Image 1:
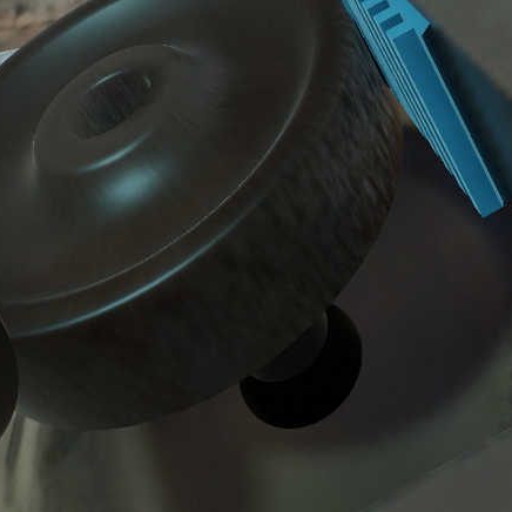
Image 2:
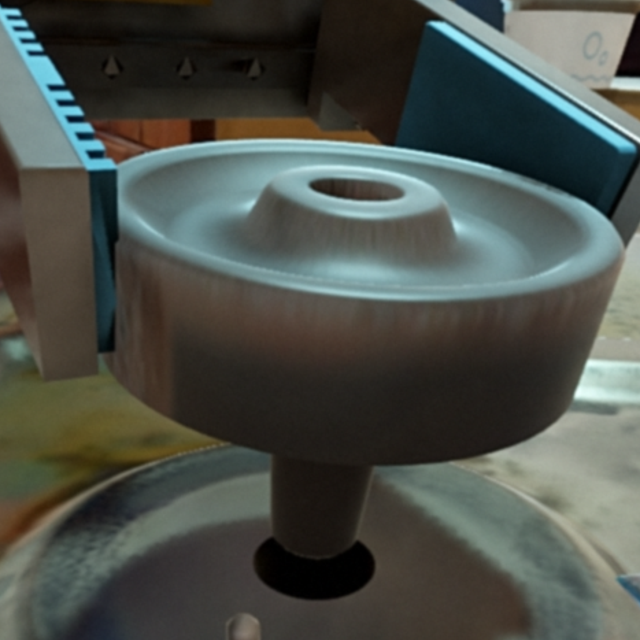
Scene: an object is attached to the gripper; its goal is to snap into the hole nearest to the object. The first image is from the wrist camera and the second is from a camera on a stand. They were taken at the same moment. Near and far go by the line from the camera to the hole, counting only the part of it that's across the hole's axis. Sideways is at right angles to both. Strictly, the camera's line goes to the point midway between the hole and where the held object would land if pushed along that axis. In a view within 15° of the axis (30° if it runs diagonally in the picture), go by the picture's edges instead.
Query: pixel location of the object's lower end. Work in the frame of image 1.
(286, 340)
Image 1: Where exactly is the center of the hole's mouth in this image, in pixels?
(299, 361)
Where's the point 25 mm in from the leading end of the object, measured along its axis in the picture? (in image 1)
(212, 244)
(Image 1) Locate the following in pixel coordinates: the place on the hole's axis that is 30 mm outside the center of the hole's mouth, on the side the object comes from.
(220, 265)
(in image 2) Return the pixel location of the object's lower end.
(313, 532)
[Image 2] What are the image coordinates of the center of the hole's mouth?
(313, 561)
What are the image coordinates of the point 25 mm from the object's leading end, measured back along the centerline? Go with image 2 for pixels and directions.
(330, 399)
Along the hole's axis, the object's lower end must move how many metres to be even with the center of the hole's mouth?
0.006 m
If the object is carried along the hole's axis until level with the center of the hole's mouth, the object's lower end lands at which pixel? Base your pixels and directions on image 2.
(312, 562)
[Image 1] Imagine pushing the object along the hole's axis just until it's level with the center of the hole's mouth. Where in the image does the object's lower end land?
(301, 358)
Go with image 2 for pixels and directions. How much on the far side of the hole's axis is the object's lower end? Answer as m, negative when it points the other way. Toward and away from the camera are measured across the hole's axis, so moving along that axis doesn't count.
0.000
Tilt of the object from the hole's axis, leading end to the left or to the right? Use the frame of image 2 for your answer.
left
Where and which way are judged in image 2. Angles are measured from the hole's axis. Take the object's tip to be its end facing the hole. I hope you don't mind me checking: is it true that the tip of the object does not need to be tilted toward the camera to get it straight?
No
